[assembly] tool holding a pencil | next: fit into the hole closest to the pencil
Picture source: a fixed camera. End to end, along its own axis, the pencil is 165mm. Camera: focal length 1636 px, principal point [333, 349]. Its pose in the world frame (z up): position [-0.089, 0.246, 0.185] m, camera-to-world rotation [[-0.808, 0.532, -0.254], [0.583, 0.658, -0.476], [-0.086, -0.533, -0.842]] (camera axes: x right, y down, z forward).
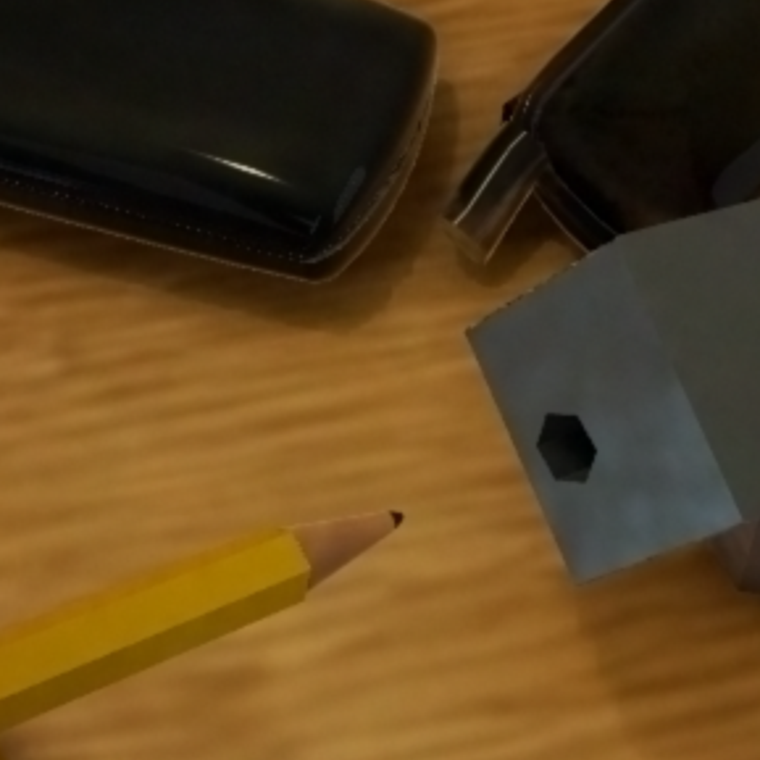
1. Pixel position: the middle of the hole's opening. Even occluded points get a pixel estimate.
[566, 448]

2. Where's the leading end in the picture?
[401, 516]

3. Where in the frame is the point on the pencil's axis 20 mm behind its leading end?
[236, 583]

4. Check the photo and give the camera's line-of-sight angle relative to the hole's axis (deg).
44

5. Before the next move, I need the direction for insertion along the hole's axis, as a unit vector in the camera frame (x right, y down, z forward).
[0.75, -0.21, 0.63]

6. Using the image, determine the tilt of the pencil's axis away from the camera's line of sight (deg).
53

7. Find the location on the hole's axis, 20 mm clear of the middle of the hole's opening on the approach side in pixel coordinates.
[434, 497]

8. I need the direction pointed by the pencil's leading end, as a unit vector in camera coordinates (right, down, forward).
[0.77, -0.24, 0.59]

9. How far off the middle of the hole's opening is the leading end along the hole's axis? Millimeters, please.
25.9 mm

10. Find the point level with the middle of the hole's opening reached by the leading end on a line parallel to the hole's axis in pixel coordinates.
[576, 450]

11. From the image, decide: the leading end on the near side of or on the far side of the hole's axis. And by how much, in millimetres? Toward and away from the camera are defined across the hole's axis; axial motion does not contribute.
1.4 mm to the near side

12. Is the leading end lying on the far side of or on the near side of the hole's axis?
Near side

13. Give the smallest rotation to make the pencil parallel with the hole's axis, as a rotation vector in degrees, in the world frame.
[0, -3, 0]

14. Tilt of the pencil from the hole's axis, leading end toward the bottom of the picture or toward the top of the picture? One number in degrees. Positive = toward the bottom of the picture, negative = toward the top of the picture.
-1

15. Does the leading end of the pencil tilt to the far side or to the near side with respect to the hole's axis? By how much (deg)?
3° to the near side

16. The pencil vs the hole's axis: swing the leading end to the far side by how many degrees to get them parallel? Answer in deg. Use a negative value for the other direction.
3

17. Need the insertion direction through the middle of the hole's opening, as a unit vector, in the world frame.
[-0.88, 0.00, -0.48]

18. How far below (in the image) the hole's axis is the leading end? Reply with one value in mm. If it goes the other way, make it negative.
0.6

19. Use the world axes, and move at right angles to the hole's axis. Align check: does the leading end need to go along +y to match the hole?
No
